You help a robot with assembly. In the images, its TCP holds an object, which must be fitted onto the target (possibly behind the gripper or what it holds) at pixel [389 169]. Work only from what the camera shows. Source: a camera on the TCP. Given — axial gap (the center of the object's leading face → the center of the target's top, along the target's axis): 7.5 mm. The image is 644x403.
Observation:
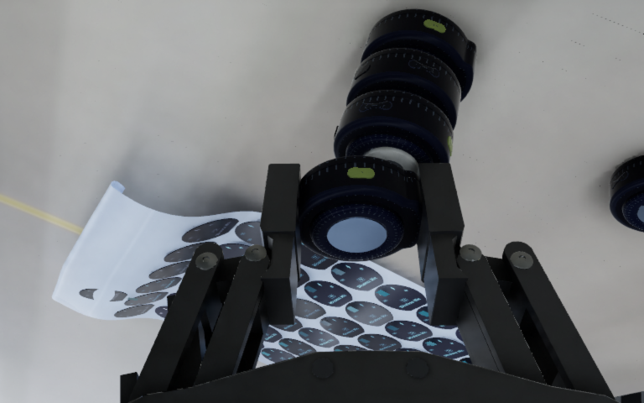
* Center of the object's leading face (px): [359, 195]
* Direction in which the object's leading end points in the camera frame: [0.01, -0.78, 0.62]
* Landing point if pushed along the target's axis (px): [365, 171]
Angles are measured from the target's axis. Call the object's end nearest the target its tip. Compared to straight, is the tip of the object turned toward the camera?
No
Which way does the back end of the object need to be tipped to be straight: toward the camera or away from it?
The back end needs to be tipped away from the camera.
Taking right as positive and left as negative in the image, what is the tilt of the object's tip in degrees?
-13.5°
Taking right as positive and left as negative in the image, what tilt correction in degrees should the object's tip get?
13.5°
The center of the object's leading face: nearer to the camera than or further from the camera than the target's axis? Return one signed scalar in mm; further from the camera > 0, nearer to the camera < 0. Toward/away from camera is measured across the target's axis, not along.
+3.0
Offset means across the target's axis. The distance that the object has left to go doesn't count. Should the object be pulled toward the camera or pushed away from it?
pulled
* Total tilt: 14.7°
